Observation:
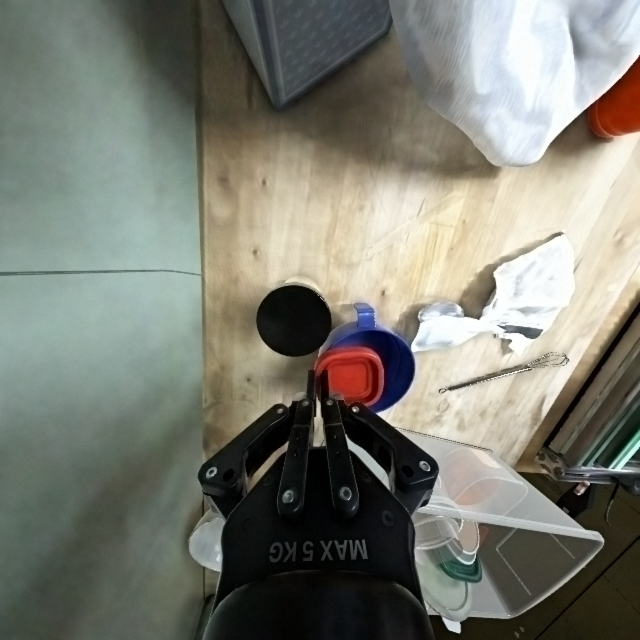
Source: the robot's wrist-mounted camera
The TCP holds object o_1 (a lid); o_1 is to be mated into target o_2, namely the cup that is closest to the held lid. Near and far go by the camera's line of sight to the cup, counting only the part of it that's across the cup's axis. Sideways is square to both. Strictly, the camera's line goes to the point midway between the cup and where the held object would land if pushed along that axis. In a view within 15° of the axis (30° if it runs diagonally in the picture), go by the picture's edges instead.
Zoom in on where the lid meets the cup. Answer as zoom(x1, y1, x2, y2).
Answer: zoom(170, 210, 430, 470)
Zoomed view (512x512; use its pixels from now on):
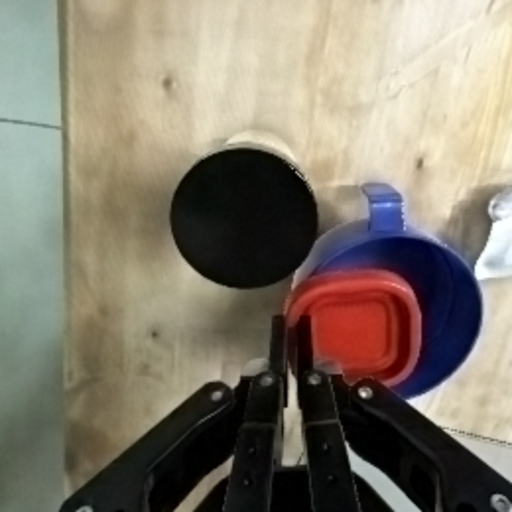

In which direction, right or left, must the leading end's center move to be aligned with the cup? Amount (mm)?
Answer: 20.6 mm right

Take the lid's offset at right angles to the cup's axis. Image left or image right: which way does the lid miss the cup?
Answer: Image left

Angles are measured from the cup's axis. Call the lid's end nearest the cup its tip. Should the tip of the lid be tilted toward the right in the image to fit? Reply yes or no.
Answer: no

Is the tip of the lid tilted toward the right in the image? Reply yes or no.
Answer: yes

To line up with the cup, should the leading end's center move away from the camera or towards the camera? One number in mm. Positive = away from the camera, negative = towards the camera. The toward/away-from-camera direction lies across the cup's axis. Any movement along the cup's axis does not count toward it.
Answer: 13.2

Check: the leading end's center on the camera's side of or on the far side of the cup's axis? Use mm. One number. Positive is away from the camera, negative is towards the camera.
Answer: -13.2
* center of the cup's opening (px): (388,326)
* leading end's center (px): (347,330)
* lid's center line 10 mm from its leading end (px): (350,343)
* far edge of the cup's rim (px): (416,395)
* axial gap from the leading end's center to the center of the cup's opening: 8.3 mm
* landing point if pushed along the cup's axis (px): (344,321)
